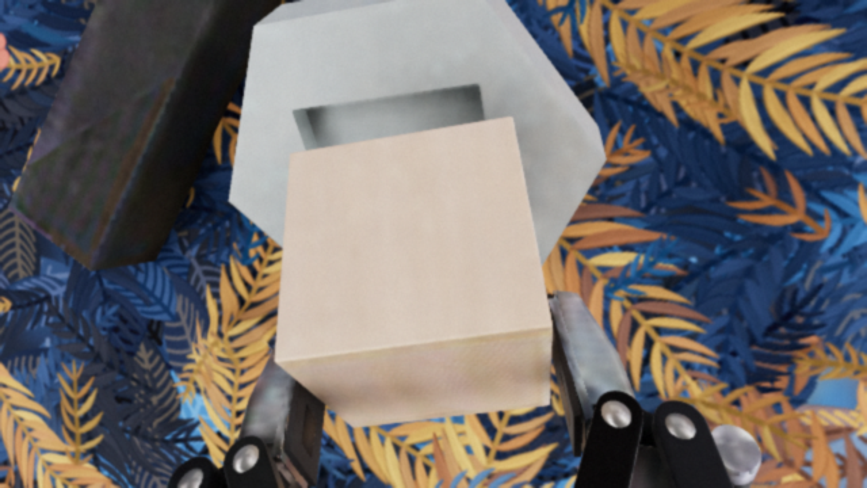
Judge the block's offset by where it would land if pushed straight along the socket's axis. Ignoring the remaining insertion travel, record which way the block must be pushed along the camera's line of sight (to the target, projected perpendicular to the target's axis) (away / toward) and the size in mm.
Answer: Away, 8.5 mm
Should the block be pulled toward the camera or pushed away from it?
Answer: pushed
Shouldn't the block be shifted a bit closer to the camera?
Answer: No
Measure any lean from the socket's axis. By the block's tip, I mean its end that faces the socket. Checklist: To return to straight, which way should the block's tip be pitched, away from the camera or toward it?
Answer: The tip should be pitched 19.2° away from the camera.
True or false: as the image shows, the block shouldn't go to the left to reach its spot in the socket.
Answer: False
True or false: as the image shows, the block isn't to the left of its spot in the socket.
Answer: True
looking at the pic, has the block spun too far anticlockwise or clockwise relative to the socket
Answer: clockwise
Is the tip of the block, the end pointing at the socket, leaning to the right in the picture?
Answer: No
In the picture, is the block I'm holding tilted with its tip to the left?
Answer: Yes
